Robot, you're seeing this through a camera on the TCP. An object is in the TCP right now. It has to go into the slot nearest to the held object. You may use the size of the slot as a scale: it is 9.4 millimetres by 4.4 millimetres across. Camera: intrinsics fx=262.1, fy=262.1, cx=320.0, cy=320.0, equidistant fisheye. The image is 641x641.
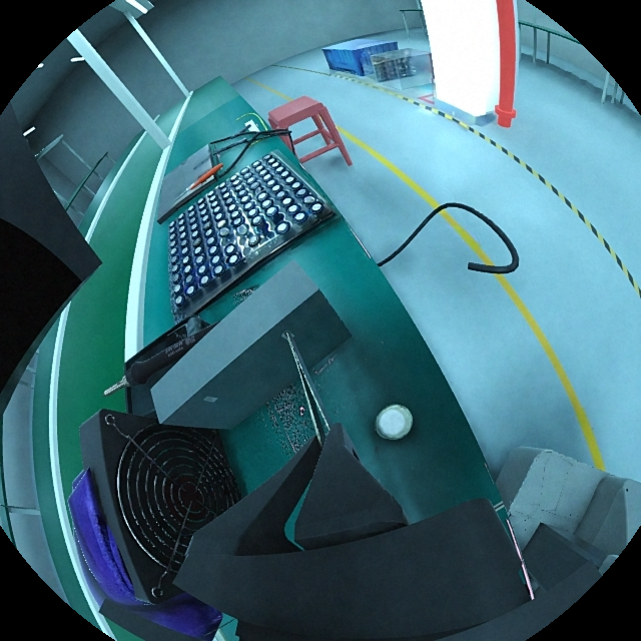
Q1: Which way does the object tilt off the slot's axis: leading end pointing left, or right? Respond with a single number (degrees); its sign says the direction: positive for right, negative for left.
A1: 12
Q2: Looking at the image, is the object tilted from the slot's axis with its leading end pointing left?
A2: No
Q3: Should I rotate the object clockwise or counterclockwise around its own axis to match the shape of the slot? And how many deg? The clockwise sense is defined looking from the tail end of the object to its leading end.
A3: Unclear from this view: somewhere between 27 deg clockwise and 12 deg counterclockwise. A closer look or another angle would help.
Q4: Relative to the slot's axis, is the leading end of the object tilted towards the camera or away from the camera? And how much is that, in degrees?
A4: 2 deg towards
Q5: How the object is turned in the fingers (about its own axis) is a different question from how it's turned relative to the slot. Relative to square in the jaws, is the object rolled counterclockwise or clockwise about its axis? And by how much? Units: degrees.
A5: Unclear from this view: somewhere between 19 deg clockwise and 20 deg counterclockwise. I'd look again from closer, or from another side.
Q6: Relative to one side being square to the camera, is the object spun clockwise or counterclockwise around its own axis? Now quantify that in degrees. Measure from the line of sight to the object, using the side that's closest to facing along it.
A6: Unclear from this view: probably between 7 deg counterclockwise and 46 deg counterclockwise. I'd look again from closer, or from another side.
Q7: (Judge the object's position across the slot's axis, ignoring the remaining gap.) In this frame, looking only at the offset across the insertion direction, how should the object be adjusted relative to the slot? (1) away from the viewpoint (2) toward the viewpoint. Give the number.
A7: 1
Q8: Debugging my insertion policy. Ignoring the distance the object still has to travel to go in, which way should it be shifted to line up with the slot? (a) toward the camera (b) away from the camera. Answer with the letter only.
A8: b
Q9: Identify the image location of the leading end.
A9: (288, 334)
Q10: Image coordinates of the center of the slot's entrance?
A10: (287, 335)
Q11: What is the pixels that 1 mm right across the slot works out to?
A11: 1.7
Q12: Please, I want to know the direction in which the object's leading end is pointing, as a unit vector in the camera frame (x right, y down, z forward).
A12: [-0.36, -0.80, 0.47]
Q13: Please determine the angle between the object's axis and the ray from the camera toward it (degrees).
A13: 62
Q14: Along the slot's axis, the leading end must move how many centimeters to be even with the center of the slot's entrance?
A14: 0.49 cm
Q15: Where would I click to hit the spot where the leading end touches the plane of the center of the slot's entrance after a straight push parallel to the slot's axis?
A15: (284, 328)
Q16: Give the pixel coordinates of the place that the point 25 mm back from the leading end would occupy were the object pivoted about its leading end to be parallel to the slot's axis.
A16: (312, 369)
